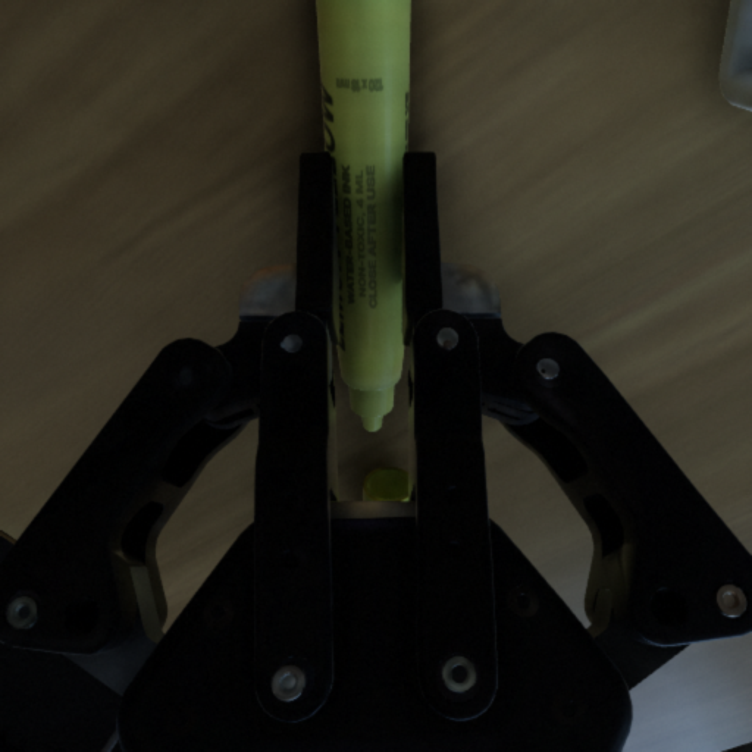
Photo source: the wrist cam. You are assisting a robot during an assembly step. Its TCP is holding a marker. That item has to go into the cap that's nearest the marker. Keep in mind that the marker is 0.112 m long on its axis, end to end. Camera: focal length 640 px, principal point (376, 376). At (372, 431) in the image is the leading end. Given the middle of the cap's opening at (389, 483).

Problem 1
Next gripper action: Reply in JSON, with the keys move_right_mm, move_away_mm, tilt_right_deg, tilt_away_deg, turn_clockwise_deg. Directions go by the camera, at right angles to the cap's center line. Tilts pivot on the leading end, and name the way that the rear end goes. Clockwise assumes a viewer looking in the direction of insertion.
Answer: {"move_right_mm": 4.5, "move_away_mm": 0.2, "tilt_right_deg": -1, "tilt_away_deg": -1, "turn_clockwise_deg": 0}

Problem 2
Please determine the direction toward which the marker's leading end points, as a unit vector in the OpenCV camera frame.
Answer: [0.01, 0.84, 0.55]

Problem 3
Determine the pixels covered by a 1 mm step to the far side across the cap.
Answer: 2.3

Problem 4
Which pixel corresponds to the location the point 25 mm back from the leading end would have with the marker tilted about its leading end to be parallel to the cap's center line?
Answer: (369, 356)

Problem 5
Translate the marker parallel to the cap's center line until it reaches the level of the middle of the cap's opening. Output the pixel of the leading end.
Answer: (374, 484)
